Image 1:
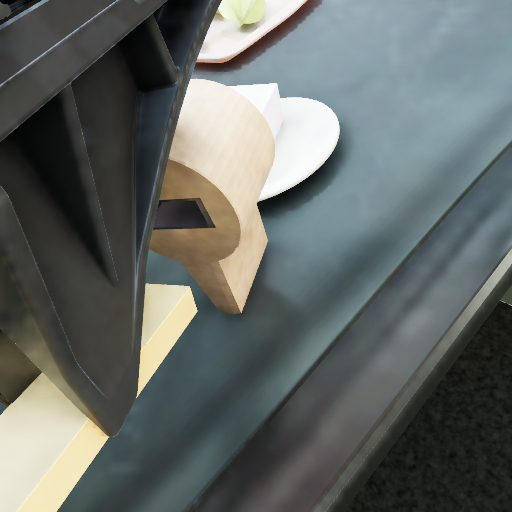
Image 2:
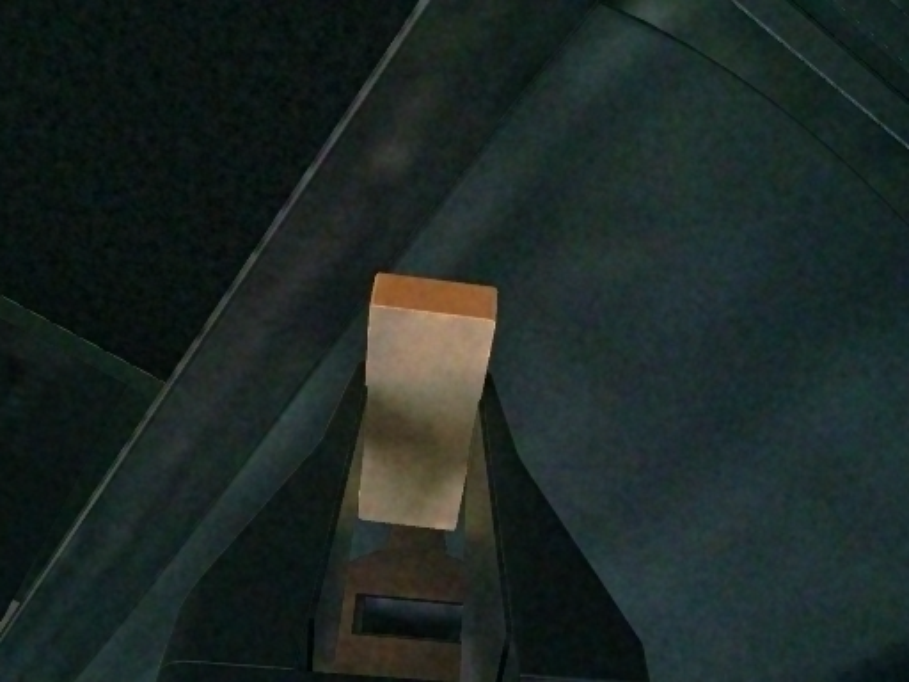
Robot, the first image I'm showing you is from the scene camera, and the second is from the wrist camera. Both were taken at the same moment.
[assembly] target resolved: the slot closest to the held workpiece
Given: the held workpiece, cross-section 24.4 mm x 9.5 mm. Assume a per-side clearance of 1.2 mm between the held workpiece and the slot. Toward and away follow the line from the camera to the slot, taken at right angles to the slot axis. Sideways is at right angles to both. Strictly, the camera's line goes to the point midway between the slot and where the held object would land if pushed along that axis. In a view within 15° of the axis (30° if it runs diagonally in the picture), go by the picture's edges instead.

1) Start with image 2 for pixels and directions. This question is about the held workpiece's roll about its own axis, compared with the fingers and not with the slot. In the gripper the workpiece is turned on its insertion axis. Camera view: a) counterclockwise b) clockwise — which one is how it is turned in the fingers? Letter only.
b
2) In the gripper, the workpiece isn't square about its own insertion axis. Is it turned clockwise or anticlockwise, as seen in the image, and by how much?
clockwise, 2°
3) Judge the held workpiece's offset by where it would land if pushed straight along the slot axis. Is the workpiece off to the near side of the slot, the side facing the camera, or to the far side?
far
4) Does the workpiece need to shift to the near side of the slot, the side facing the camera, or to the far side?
near
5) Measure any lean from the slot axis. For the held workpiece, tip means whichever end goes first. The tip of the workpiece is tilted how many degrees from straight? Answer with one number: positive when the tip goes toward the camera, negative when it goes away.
-16°
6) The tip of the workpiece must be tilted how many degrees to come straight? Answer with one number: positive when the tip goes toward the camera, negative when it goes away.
+16°
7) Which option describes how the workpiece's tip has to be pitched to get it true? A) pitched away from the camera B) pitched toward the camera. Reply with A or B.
B
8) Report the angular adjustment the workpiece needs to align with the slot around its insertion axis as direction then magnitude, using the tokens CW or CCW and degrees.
CCW 2
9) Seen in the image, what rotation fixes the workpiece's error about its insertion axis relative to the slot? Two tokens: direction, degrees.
anticlockwise 2
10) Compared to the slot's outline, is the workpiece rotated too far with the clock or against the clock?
with
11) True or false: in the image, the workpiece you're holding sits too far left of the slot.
True
